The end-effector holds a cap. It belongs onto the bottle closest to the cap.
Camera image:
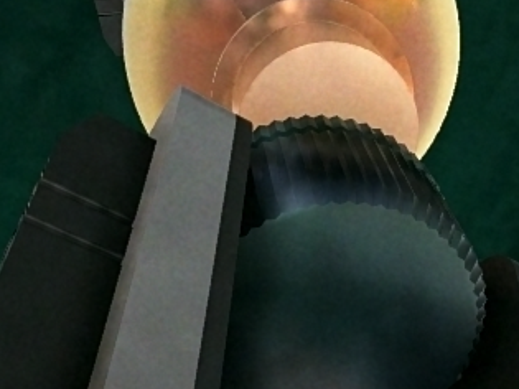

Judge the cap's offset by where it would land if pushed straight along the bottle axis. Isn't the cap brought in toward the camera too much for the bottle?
No

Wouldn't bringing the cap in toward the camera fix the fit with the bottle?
Yes

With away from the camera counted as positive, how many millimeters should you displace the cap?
-3 mm

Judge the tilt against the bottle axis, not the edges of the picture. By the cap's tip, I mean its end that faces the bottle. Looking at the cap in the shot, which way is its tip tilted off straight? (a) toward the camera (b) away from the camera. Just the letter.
a

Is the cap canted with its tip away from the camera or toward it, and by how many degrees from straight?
Tip toward the camera, 3°

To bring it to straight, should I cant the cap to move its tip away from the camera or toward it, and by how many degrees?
Tip away from the camera, 3°

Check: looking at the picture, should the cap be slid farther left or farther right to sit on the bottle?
Farther right

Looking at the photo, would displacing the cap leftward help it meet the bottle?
No

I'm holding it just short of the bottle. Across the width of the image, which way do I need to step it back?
To the right.
